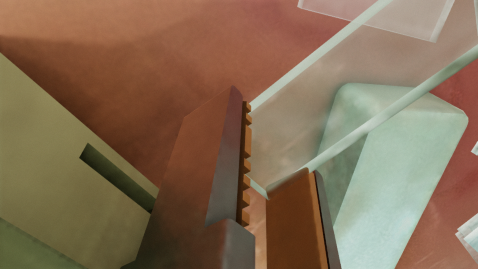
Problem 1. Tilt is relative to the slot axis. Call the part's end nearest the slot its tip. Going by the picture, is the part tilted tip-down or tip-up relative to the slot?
tip-down

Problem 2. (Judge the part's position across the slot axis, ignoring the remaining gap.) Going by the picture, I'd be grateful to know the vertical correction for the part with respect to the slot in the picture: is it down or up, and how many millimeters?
Up, 7 mm

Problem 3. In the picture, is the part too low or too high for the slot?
It's too low in the picture.

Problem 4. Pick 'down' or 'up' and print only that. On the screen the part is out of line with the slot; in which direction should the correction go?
up

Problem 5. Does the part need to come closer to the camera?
Yes.

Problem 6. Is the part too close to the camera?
No.

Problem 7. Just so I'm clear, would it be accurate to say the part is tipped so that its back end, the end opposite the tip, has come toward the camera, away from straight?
No

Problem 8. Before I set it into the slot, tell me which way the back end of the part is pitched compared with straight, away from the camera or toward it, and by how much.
Away from the camera by 8°

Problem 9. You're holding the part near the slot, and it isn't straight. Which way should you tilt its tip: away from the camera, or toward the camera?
away
